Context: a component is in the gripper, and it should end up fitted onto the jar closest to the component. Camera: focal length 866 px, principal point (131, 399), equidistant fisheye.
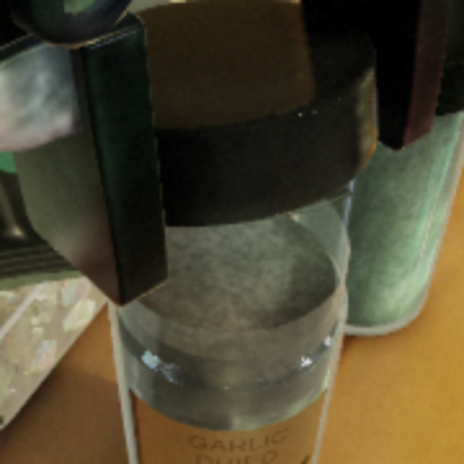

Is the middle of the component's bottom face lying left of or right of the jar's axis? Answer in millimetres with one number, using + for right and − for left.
-2.4
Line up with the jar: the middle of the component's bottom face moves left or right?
Right
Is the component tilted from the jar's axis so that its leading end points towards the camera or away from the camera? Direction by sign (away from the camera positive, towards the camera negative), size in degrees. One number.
-9
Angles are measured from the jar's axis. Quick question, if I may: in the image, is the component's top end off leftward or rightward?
It is off 6° leftward.
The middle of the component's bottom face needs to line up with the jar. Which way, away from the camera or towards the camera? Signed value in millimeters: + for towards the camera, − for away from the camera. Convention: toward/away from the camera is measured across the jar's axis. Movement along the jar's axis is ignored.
-5.0
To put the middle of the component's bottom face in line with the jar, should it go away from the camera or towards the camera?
Away
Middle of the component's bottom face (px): (214, 136)
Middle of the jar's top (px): (228, 274)
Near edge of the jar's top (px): (227, 360)
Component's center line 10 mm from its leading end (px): (206, 72)
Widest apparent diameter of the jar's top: 213 px
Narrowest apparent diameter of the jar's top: 157 px
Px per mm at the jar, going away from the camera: 4.3
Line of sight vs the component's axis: 61°
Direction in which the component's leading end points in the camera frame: [0.16, 0.69, 0.71]
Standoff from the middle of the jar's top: 33.4 mm
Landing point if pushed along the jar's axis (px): (214, 296)
